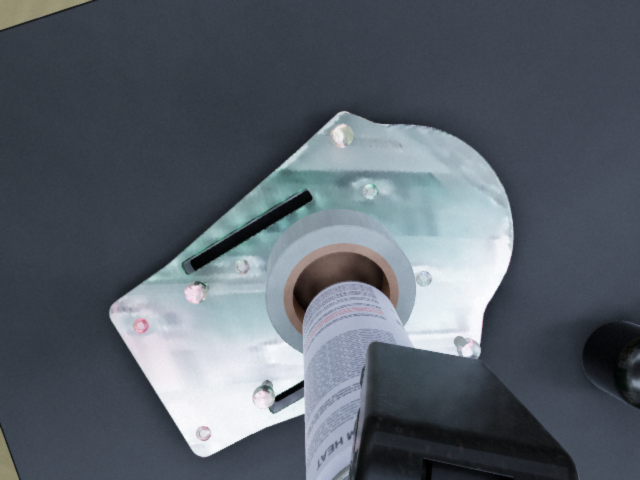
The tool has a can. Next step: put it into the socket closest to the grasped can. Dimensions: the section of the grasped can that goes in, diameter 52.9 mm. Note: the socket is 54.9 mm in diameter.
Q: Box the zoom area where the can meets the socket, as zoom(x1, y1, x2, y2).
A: zoom(240, 130, 500, 390)
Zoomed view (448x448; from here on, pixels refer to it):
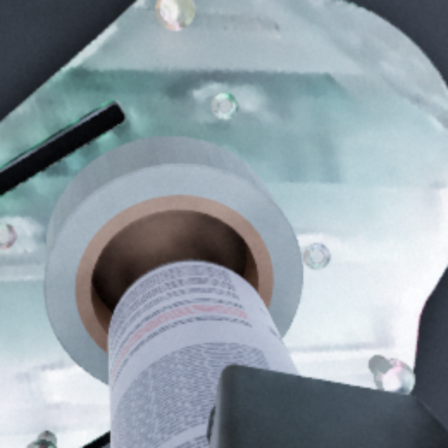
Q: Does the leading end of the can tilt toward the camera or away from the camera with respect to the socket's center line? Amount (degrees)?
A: away, 7 degrees
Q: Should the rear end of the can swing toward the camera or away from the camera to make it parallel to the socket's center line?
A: away
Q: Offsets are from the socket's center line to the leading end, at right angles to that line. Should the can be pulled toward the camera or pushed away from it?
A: pulled
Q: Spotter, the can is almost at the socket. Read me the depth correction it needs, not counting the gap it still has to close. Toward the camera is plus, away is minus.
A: +15.7 mm
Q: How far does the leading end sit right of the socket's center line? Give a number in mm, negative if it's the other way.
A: 0.5
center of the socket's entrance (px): (175, 288)
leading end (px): (188, 333)
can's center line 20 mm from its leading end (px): (195, 360)
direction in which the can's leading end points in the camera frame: [-0.04, -0.24, 0.97]
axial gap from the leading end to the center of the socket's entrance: 3.4 mm
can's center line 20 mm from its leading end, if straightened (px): (197, 367)
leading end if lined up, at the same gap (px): (176, 293)
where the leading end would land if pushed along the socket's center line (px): (187, 328)
